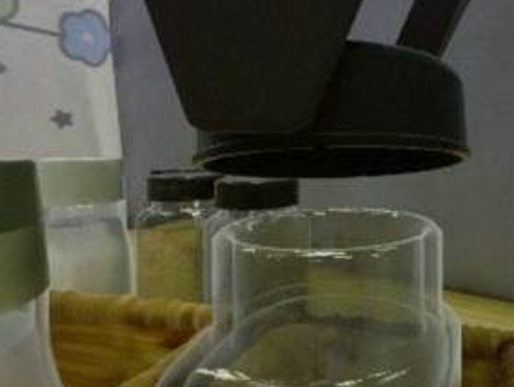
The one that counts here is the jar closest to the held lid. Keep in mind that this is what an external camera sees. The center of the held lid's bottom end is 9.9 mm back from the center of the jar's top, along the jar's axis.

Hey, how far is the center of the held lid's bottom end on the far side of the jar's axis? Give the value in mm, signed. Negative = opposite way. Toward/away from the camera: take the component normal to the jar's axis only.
-2.5
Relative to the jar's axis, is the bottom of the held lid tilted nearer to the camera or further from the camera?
Nearer
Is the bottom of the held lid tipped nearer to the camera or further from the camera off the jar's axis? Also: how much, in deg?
Nearer, 10 degrees
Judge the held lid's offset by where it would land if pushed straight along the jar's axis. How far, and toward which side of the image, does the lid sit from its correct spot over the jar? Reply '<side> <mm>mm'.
right 1.1mm
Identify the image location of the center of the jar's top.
(331, 224)
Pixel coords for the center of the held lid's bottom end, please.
(337, 167)
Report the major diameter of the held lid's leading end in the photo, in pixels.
280 px
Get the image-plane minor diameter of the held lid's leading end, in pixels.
33 px
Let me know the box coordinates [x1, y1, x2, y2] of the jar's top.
[212, 207, 443, 253]
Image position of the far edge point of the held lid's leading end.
(336, 178)
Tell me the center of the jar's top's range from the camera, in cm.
7.2 cm
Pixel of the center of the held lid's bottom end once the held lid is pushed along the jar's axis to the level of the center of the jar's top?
(337, 227)
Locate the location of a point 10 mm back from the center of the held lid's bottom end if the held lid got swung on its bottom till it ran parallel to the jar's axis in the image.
(337, 106)
